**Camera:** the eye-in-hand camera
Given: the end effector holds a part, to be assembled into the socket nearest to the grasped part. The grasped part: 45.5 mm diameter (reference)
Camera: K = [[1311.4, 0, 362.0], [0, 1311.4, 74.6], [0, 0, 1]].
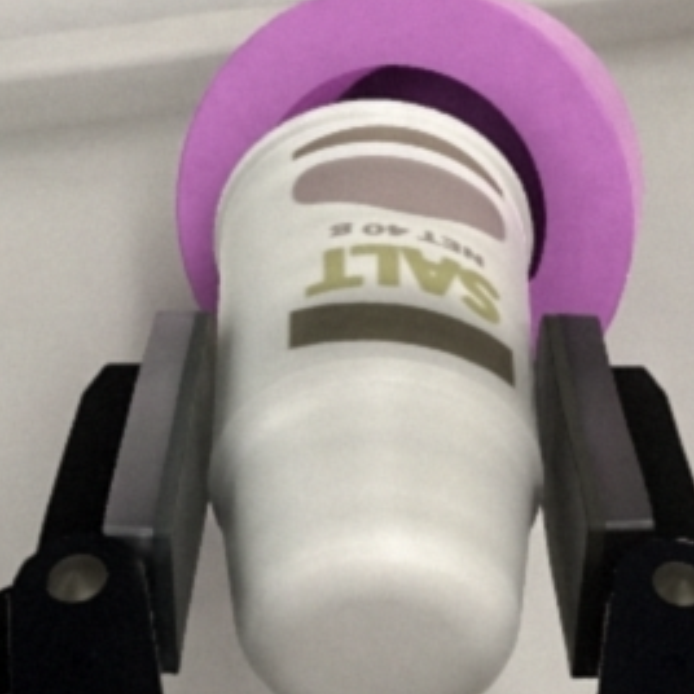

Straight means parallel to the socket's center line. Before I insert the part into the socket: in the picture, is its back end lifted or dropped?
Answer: Dropped

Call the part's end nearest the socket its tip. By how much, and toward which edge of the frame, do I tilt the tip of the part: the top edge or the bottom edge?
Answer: 24° toward the bottom edge

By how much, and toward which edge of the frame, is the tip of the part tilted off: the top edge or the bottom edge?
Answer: 24° toward the top edge

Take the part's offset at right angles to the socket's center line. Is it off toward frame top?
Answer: No

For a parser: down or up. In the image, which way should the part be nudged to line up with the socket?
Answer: up

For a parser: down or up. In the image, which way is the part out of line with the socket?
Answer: down

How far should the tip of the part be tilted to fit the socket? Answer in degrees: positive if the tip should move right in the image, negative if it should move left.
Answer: +13°

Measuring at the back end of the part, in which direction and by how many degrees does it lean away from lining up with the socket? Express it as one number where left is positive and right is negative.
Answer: -13°
